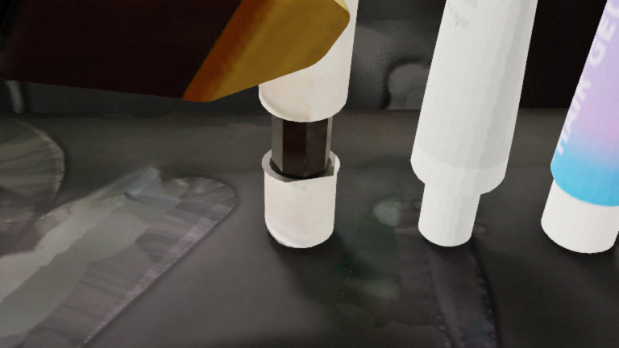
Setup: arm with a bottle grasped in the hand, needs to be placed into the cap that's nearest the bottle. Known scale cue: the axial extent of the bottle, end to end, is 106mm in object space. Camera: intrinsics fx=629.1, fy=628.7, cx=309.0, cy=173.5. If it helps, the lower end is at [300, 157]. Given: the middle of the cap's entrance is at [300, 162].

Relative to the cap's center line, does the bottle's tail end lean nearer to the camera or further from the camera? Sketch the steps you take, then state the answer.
Lower end at [300, 157]
30 mm back along its center line: [302, 72]
If it were straight, that would be at [304, 64]
The difference has a component of 6.9 px nearer to the camera
At about 1.52 px/mm, that's 6.9 / 1.52 = 4.5 mm
Its tail end leans asin(4.5 / 30) = 9° that way, so its lower end points further from the camera
Answer: nearer

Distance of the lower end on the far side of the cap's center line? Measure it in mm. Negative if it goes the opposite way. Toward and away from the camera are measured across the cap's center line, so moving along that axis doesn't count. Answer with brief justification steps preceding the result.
Lower end at [300, 157], cap at [300, 162]
Gap along the axis ≈ 1.9 mm
Pushed straight in, it lands at [300, 162]
Its miss has a component of 0.0 px further from the camera
Scale that way ≈ 1.78 px/mm
Offset = 0.0 / 1.78 = 0.0 mm
Answer: 0.0
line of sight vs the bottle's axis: 49°
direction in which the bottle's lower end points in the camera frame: [-0.03, 0.74, 0.67]
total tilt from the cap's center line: 9°
